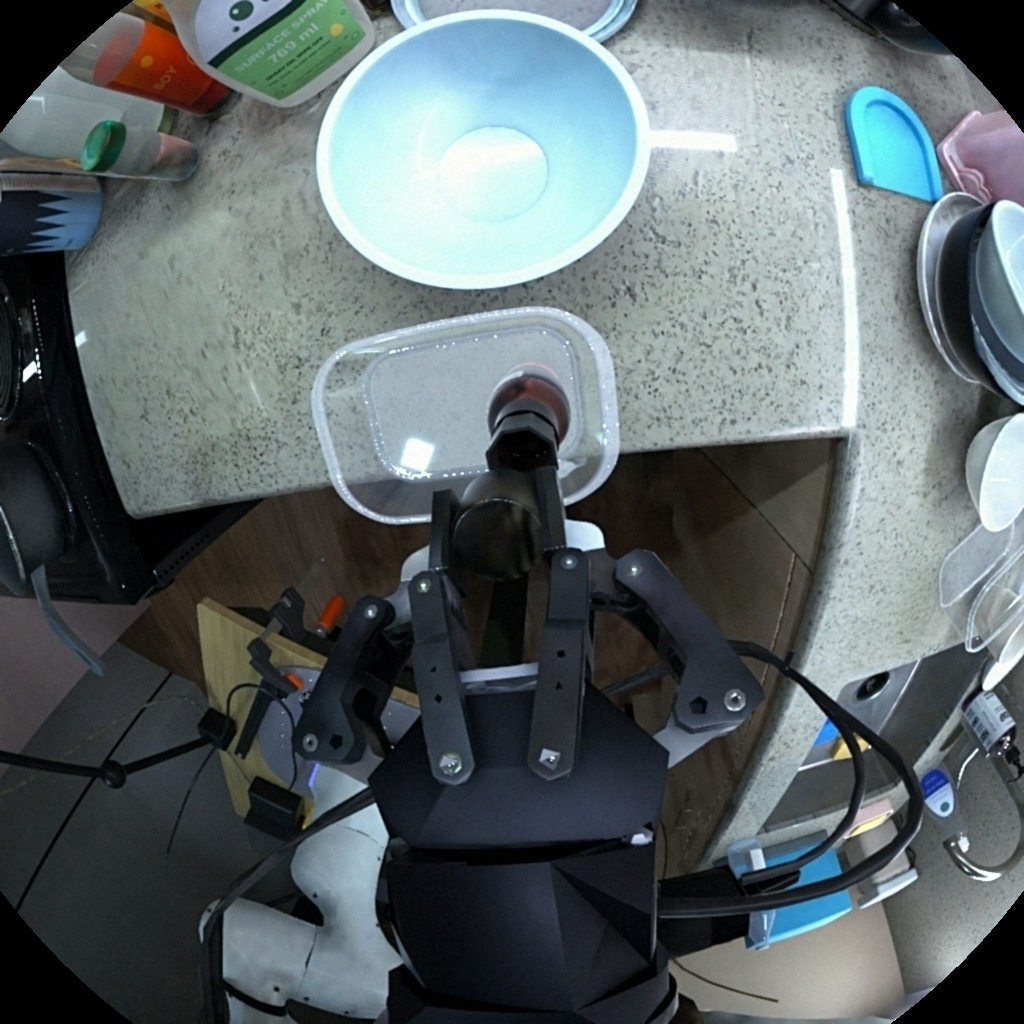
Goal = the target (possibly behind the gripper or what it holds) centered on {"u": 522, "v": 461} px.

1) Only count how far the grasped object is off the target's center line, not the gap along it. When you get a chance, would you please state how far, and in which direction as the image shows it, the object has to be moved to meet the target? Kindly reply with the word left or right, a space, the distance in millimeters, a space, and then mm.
right 3 mm

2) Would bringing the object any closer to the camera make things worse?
No
